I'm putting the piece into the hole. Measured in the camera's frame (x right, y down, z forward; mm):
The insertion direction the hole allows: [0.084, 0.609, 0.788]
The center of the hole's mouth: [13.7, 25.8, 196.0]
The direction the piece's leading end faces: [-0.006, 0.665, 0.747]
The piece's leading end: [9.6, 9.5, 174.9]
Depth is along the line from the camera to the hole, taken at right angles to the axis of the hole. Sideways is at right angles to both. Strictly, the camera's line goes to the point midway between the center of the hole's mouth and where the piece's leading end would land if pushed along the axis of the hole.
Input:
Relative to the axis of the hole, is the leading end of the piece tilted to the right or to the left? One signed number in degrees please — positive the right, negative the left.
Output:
-5

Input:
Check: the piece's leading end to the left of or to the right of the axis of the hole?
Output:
left

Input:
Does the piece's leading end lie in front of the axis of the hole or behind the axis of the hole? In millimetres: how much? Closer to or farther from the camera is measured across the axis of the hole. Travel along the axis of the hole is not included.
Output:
0 mm

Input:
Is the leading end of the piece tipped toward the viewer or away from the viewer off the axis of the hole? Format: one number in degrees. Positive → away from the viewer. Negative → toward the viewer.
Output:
-4
